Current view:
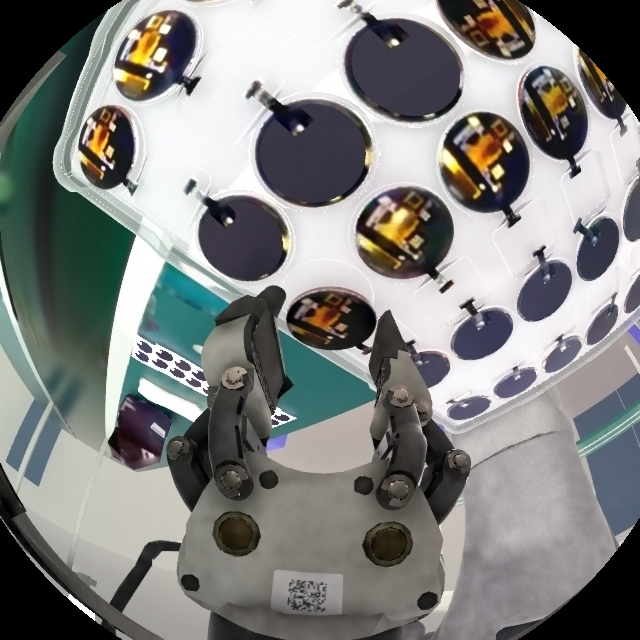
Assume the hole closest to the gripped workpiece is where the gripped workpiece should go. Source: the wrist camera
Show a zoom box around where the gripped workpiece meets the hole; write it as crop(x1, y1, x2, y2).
crop(250, 210, 430, 390)
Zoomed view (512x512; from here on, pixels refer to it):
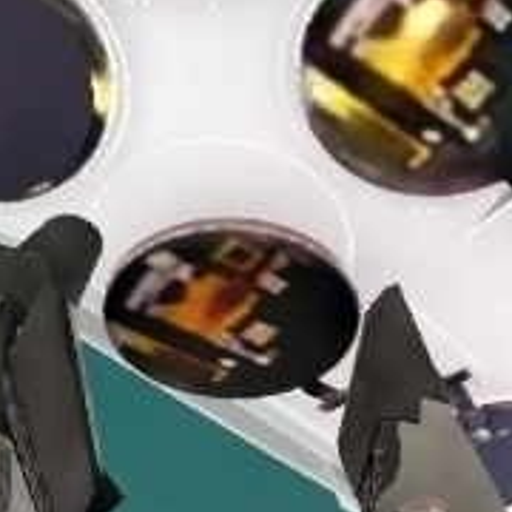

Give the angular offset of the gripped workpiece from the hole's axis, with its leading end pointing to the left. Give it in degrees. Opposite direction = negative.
0.9

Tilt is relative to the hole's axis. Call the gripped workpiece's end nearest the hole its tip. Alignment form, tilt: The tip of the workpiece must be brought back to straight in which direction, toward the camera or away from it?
The tip must be brought back 5.8° away from the camera.

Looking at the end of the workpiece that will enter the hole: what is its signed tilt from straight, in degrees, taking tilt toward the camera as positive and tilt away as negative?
5.8°

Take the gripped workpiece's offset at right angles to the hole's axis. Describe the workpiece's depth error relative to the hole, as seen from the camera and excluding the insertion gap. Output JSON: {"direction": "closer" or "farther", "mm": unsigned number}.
{"direction": "farther", "mm": 6.0}

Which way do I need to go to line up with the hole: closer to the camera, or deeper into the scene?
Closer to the camera.
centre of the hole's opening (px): x=217, y=262
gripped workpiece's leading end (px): x=231, y=312
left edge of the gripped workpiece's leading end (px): x=103, y=305
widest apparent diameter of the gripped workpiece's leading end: 256 px
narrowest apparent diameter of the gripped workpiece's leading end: 172 px
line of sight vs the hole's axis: 38.5°
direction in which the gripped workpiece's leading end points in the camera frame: [0.05, -0.74, 0.66]
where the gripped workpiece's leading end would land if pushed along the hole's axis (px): x=232, y=288
